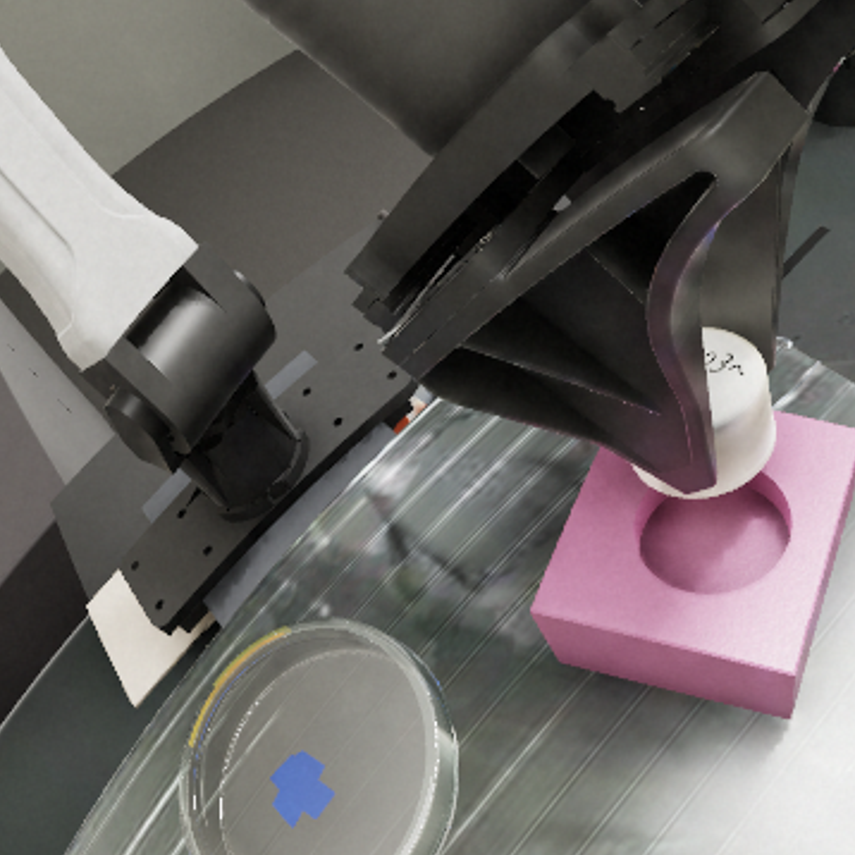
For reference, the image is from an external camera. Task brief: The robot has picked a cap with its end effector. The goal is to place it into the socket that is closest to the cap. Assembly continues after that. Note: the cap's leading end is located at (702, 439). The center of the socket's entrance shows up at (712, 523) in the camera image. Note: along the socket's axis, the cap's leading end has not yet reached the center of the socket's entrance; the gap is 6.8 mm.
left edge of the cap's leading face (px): (629, 451)
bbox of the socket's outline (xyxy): [633, 458, 792, 594]
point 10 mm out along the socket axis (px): (710, 503)
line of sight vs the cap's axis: 39.5 deg
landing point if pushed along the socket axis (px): (703, 453)
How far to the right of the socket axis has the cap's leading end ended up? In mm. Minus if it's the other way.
-0.6
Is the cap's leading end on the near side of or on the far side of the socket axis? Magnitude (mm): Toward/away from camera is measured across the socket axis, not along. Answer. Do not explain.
far side, 23.6 mm
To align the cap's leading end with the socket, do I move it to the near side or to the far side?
near side
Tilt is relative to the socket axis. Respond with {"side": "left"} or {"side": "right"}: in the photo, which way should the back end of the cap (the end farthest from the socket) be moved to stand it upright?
{"side": "right"}
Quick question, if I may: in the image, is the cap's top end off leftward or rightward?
It is off 4.1° leftward.
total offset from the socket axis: 23.6 mm
